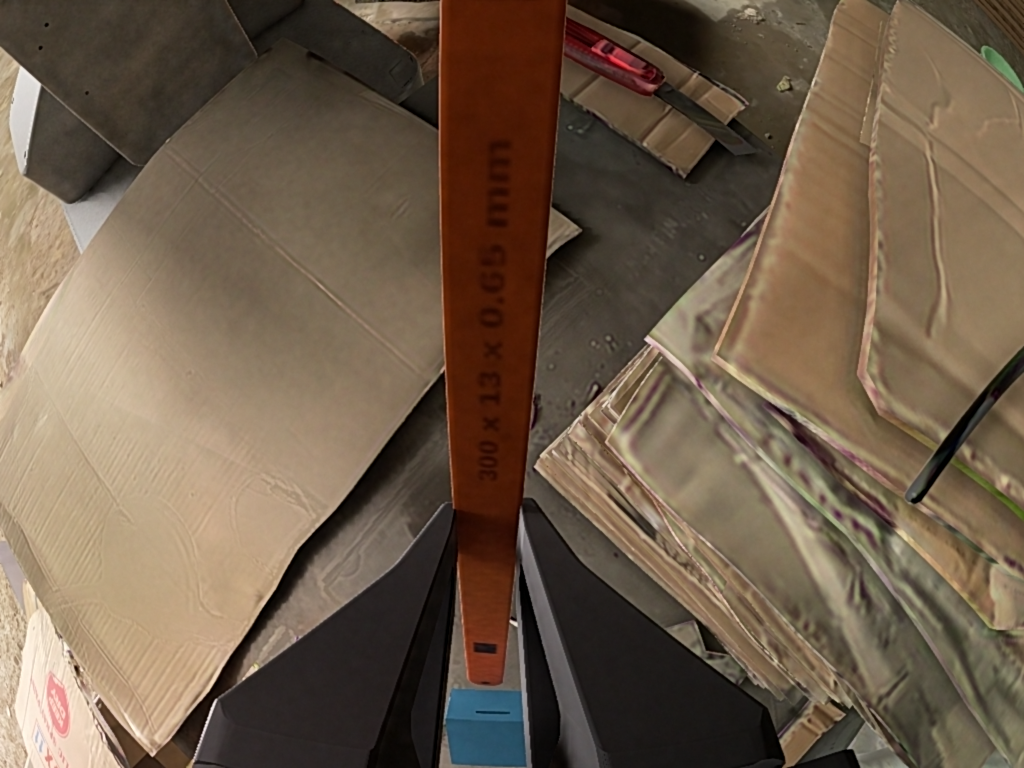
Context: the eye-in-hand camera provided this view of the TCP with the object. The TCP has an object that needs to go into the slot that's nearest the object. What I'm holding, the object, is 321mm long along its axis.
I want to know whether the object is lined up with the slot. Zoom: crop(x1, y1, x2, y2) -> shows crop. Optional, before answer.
crop(400, 550, 590, 740)
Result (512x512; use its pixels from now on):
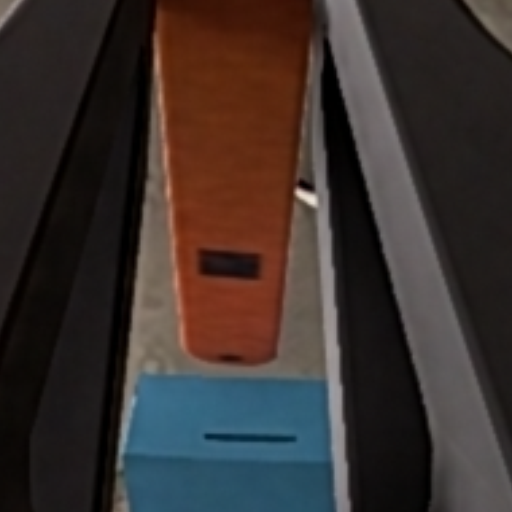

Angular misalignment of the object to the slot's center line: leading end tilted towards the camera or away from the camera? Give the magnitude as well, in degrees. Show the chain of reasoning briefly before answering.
If it were straight, the object would be seen about 47° from end-on
It's seen about 16° from end-on
Its rear end leans 47 - 16 = 31° towards the camera, so its leading end points away from the camera
Answer: 31° away

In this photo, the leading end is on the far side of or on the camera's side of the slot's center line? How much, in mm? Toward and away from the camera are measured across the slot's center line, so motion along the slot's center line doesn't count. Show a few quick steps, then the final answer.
Leading end at (230, 364), slot at (250, 438)
Gap along the axis ≈ 18.3 mm
Pushed straight in, it lands at (235, 440)
Its miss has a component of 1.0 px towards the camera
Scale that way ≈ 4.06 px/mm
Offset = 1.0 / 4.06 = 0.2 mm
Answer: 0.2 mm to the camera's side

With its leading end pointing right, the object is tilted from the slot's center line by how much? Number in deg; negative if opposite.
-1

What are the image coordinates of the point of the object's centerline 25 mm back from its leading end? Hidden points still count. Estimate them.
(230, 317)

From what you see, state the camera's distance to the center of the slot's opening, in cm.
24.0 cm

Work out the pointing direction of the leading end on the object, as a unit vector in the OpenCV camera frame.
[-0.05, 0.77, 0.64]

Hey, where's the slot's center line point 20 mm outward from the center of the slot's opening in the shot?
(245, 355)
